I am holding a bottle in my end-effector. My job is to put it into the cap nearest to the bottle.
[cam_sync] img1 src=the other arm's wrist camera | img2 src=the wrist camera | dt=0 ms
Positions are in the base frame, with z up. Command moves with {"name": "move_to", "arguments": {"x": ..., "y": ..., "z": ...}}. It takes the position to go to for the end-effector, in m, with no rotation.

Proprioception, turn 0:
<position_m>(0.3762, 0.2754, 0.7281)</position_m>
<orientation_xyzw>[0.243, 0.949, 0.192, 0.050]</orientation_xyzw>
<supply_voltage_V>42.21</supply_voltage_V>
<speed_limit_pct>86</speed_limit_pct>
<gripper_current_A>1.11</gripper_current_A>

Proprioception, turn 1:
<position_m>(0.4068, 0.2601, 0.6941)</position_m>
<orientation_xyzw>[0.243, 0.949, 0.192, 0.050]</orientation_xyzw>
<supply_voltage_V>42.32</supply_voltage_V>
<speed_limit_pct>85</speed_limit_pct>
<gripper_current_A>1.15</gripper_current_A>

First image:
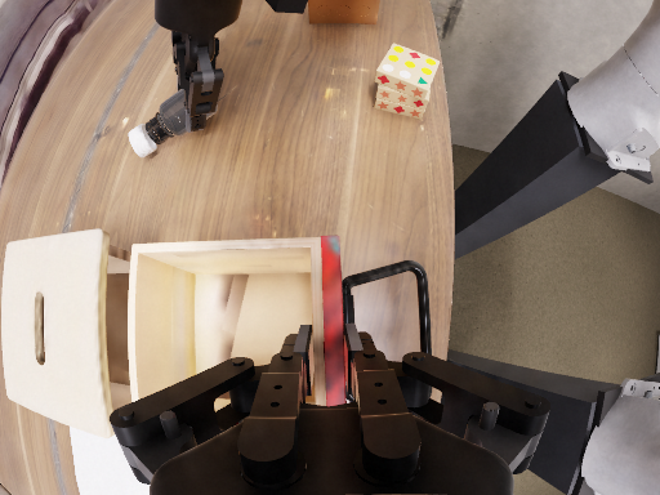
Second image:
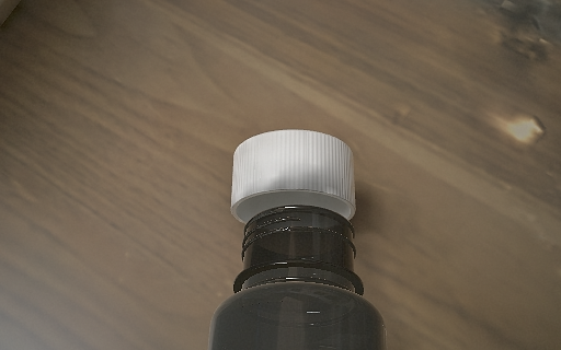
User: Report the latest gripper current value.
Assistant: 1.15 A
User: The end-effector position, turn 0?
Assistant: (0.3762, 0.2754, 0.7281)
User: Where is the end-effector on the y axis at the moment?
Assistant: 0.2601 m
